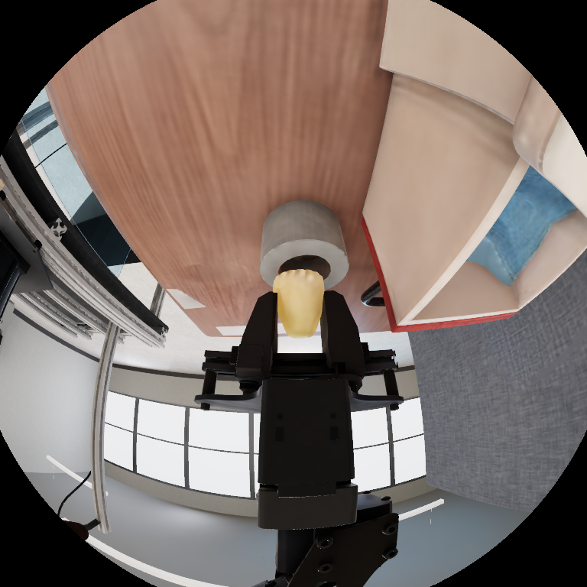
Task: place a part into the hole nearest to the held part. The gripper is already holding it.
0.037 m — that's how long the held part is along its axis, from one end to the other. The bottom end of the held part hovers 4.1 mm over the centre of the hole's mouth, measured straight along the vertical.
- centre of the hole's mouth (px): (304,271)
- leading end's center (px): (298,280)
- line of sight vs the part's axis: 61°
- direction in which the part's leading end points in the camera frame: [-0.01, -0.90, 0.43]
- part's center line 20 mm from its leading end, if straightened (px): (300,308)
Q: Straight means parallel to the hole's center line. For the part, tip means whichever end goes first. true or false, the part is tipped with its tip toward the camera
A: true
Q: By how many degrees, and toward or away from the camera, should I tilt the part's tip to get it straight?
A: 6 degrees, away from the camera.
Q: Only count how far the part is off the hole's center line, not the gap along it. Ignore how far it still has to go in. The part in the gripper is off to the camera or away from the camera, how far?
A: Away from the camera, 3.5 mm.
